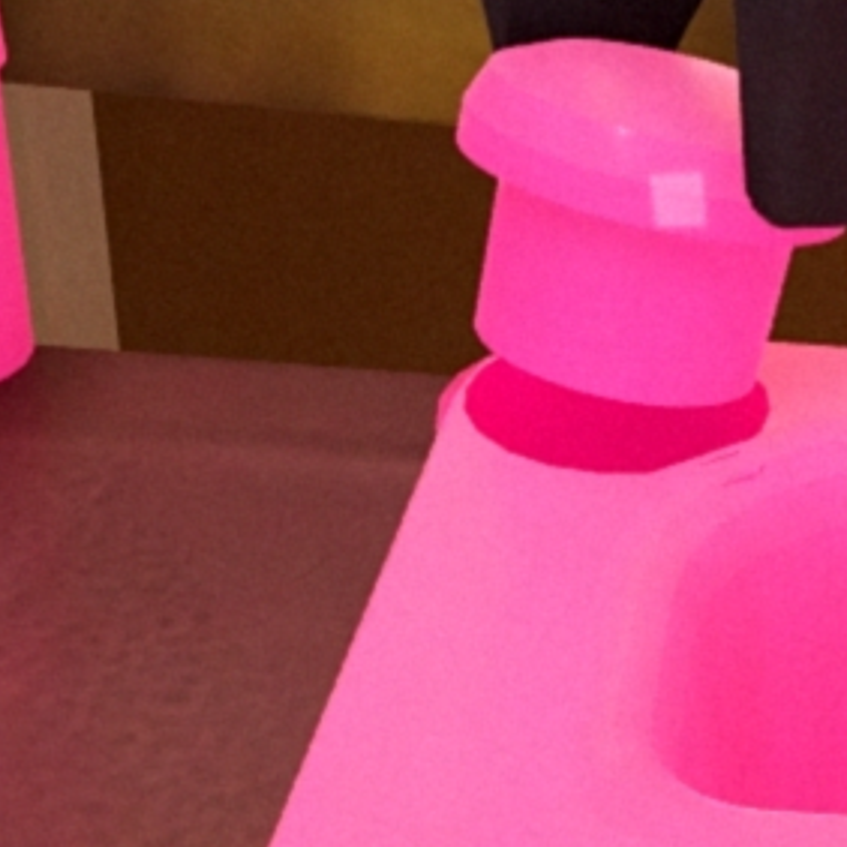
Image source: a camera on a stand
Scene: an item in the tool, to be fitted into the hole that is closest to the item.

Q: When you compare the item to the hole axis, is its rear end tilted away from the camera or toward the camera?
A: Away
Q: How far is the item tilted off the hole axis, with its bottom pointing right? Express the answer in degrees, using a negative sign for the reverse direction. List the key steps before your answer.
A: Bottom at (617, 348)
20 mm back along its center line: (672, 99)
If it were straight, that would be at (624, 102)
The difference has a component of 48.4 px right
At about 13.73 px/mm, that's 48.4 / 13.73 = 3.5 mm
Its rear end leans asin(3.5 / 20) = 10° that way, so its bottom points left
Final answer: -10
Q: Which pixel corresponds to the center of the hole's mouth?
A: (618, 400)
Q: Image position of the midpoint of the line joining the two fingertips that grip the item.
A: (693, 154)
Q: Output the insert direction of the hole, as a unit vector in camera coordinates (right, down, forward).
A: [-0.08, 0.88, 0.46]
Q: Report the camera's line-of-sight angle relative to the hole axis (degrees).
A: 62
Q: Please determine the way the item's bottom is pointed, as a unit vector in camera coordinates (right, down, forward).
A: [-0.24, 0.91, 0.33]
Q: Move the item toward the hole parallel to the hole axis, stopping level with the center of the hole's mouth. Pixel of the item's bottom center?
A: (616, 400)
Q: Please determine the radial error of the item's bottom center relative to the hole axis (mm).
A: 0.2
